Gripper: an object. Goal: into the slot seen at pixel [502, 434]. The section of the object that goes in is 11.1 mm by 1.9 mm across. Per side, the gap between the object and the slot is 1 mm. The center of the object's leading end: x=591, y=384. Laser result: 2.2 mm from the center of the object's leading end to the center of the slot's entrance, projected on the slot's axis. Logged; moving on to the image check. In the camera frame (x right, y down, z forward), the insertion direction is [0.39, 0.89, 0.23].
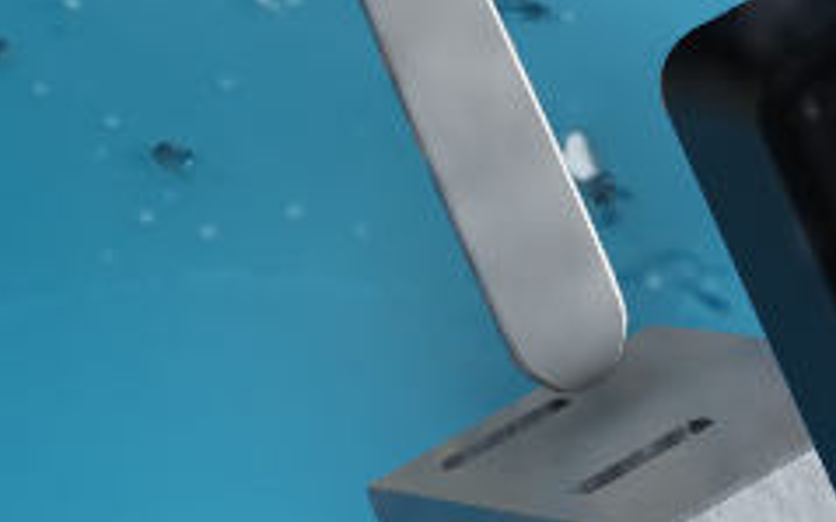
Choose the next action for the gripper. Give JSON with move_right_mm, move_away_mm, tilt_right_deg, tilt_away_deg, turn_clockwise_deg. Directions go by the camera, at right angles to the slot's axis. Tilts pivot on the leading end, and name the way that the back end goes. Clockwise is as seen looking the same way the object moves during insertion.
{"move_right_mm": -8.5, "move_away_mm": 4.8, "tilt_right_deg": 0, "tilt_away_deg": 4, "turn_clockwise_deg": -9}
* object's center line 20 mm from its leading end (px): x=499, y=173
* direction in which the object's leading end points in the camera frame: [0.40, 0.87, 0.29]
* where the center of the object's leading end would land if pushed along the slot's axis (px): x=601, y=408
